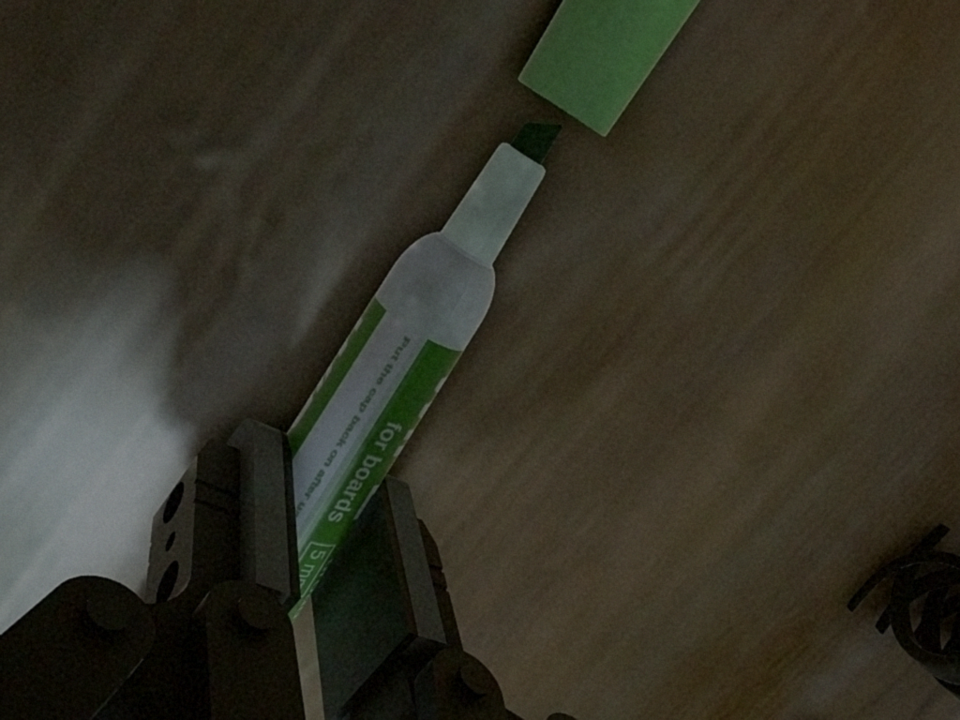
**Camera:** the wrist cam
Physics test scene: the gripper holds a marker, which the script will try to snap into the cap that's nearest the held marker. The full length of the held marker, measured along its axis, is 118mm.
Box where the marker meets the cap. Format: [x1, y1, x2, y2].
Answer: [320, 0, 640, 320]
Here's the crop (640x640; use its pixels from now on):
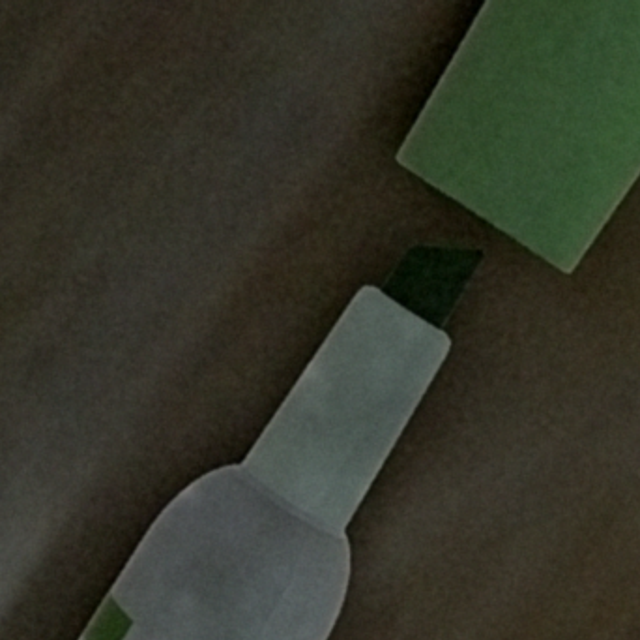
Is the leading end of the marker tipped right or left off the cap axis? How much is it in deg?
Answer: 0 degrees
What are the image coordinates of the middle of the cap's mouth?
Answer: (482, 217)
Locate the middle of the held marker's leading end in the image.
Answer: (468, 240)
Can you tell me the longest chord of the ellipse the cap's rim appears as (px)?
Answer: 180
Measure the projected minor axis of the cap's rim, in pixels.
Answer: 1
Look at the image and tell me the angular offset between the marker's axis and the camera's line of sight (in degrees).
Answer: 89
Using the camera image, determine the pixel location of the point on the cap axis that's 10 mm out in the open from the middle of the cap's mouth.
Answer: (409, 332)
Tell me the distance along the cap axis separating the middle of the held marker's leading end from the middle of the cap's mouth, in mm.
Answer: 2
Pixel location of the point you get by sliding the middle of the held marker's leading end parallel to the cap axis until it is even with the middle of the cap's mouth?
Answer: (482, 217)
